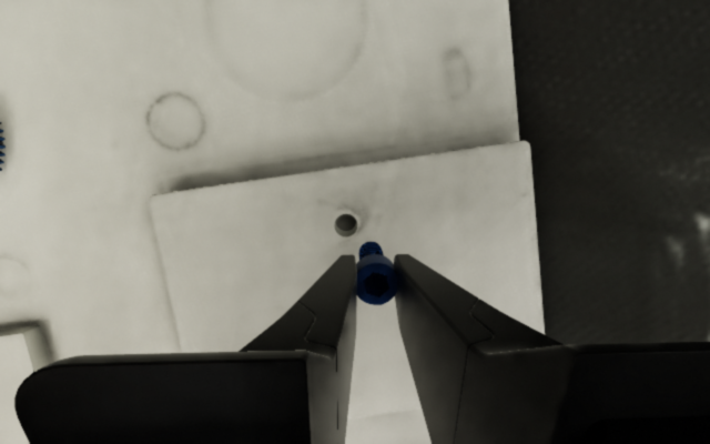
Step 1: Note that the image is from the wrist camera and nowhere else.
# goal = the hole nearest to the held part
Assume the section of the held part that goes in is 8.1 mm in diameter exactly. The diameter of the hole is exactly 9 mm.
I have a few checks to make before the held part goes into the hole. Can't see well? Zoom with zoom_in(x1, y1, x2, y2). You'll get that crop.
zoom_in(300, 180, 420, 300)
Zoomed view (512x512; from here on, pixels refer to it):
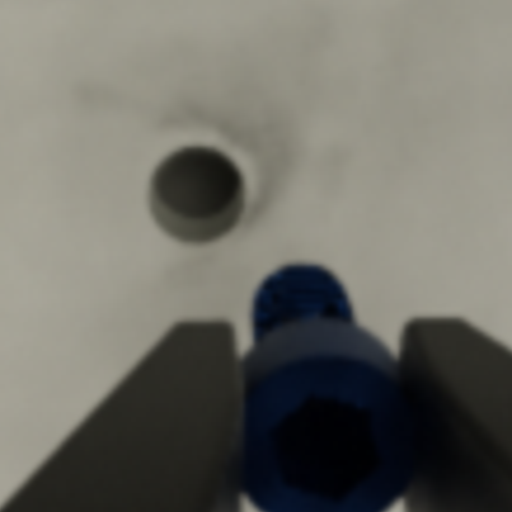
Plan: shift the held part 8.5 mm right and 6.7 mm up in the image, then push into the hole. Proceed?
No. That move goes the wrong way. Swing the held part's tail end 6 deg up in the image, pivoting on its leading end. Shift the held part 8.5 mm left and 6.7 mm up in the image. Then guide it straight in.
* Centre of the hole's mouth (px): (196, 194)
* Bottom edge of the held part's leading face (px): (299, 356)
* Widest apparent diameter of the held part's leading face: 100 px
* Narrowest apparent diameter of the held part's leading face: 94 px
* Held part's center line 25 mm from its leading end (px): (322, 429)
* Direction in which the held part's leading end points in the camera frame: [-0.02, -0.24, 0.97]
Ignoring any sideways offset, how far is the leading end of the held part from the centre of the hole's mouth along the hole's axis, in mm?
Hard to tell from nearly end-on: about 14 to 30 mm. A side view would help.
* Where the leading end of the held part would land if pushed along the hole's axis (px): (287, 265)
